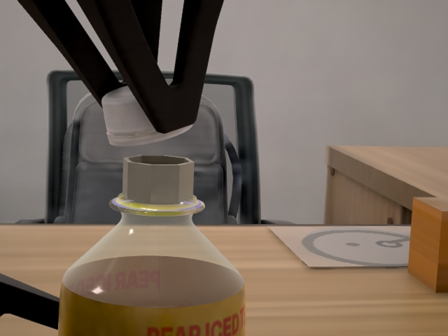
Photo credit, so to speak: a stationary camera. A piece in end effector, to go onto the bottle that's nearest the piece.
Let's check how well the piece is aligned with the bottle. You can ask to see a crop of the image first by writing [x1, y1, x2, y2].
[70, 60, 210, 200]
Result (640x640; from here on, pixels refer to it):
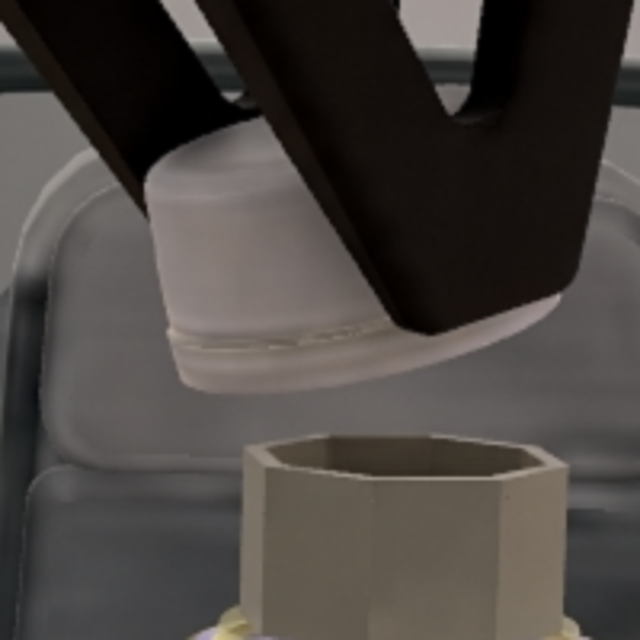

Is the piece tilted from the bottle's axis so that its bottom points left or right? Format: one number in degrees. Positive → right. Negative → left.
14

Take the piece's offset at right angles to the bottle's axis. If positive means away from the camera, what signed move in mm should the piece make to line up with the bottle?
-15.3 mm

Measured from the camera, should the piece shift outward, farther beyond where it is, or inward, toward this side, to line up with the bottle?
Inward

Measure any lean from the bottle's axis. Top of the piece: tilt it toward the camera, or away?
Away

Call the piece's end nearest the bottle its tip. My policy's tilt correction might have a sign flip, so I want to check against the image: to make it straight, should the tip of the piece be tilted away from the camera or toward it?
The tip should be tilted toward the camera.

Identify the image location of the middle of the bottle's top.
(404, 456)

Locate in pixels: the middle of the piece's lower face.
(370, 332)

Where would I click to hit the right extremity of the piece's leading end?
(561, 292)

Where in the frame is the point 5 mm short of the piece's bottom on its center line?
(356, 270)

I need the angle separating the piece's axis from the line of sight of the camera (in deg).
77°

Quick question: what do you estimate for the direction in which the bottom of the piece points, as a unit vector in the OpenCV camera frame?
[0.19, 0.94, 0.28]

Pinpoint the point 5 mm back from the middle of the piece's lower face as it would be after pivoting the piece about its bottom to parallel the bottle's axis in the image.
(372, 267)

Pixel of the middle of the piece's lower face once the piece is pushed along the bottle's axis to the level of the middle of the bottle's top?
(368, 425)

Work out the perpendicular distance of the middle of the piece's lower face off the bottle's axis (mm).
15.6 mm
